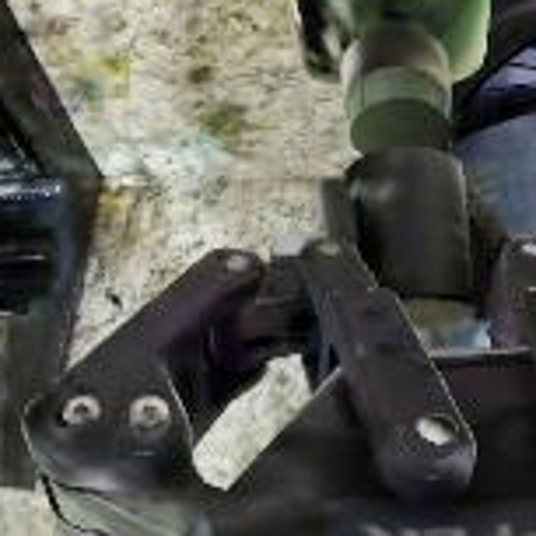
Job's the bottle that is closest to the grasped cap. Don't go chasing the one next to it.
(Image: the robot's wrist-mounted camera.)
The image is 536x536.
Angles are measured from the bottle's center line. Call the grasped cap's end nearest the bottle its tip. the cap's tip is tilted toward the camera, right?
yes
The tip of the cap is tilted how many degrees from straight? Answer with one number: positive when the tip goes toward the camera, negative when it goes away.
+11°
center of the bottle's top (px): [399, 133]
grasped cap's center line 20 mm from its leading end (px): [408, 248]
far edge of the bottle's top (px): [402, 165]
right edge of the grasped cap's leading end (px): [462, 172]
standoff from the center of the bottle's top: 13.3 mm
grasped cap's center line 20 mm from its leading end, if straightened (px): [407, 241]
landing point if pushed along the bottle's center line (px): [400, 137]
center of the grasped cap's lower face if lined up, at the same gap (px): [402, 172]
